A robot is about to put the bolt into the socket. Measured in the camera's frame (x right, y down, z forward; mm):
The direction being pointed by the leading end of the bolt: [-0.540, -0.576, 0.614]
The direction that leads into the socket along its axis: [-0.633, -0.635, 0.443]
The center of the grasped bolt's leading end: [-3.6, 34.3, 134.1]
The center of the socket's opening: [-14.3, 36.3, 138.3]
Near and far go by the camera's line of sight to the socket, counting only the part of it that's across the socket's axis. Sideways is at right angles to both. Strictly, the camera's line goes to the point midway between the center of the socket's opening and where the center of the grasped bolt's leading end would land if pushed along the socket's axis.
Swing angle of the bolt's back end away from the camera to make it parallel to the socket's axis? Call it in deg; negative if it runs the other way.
11

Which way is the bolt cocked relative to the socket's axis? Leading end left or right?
right

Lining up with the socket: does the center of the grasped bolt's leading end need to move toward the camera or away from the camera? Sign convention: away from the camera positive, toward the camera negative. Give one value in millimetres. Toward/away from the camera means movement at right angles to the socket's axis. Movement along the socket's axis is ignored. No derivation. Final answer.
3

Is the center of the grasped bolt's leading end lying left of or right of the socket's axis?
right
